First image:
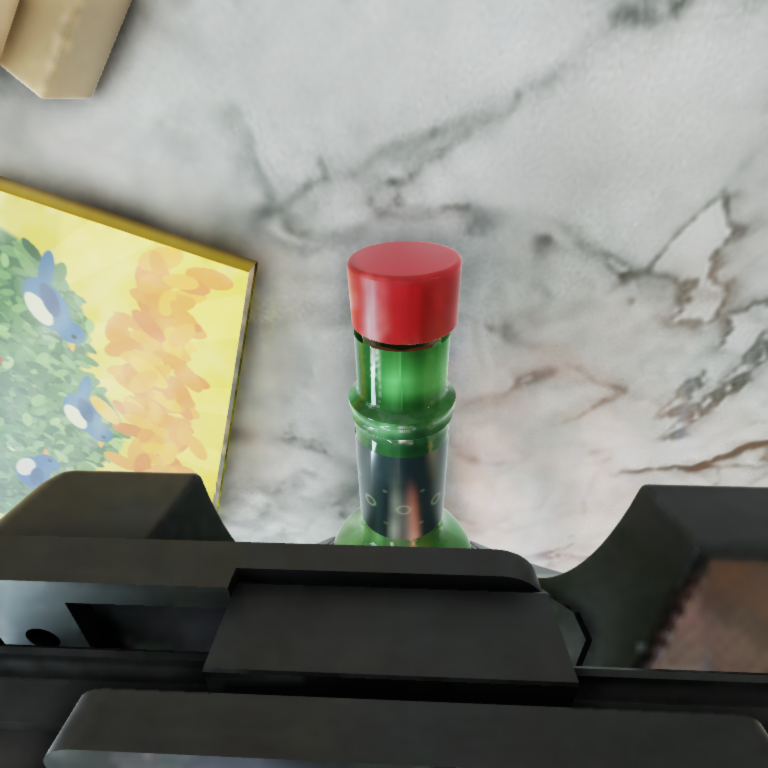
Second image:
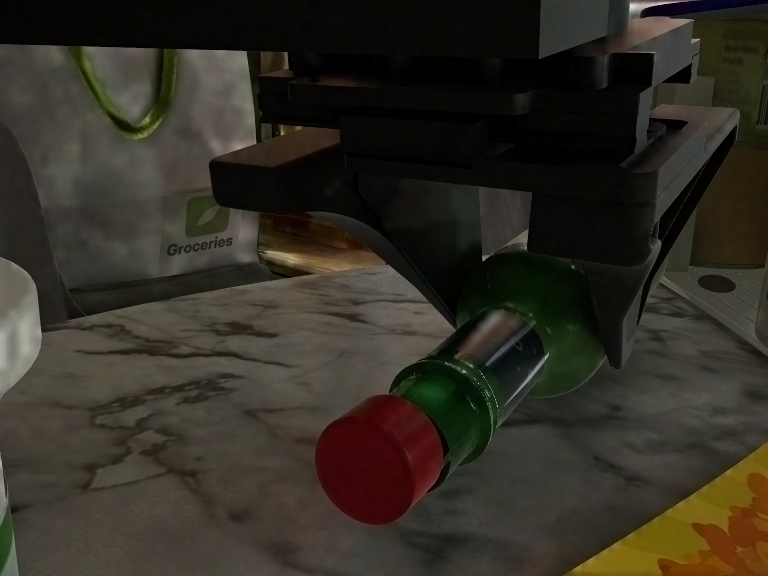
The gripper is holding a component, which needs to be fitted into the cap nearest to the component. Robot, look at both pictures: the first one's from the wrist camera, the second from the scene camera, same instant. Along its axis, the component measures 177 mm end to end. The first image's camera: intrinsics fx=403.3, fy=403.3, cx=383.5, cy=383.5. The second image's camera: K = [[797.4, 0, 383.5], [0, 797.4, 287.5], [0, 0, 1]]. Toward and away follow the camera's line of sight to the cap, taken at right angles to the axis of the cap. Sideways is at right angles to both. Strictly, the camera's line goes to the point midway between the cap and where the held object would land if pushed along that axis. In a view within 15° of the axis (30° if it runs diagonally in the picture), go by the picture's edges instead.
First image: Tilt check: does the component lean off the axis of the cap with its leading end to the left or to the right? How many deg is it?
Right, 1 deg

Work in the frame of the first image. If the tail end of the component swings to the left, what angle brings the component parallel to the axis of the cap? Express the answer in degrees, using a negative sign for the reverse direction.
-1

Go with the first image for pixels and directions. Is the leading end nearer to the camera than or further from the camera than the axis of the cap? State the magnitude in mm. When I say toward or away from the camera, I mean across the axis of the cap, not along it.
Further, 2 mm

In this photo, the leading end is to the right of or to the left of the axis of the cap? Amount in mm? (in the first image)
Left, 1 mm

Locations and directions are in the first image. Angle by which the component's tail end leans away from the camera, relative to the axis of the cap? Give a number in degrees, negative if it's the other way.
-4

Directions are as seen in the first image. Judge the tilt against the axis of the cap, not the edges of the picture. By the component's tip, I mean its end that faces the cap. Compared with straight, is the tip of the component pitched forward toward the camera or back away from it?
The tip is pitched back away from the camera.
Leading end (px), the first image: (401, 330)
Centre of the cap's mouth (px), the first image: (404, 318)
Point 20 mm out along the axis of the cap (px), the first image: (404, 391)
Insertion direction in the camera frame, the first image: [-0.04, -0.81, -0.58]
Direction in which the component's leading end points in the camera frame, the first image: [-0.02, -0.85, -0.52]
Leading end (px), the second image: (404, 448)
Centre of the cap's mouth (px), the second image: (393, 445)
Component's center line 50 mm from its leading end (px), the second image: (490, 363)
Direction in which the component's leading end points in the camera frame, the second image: [-0.49, 0.29, -0.82]
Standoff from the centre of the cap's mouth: 4 mm
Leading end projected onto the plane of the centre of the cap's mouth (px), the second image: (395, 455)
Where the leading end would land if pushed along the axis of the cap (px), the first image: (401, 314)

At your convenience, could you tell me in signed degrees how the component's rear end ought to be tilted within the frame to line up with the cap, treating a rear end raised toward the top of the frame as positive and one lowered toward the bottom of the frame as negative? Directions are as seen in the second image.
-2°

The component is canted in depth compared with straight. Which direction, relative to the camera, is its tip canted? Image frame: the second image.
Away from the camera
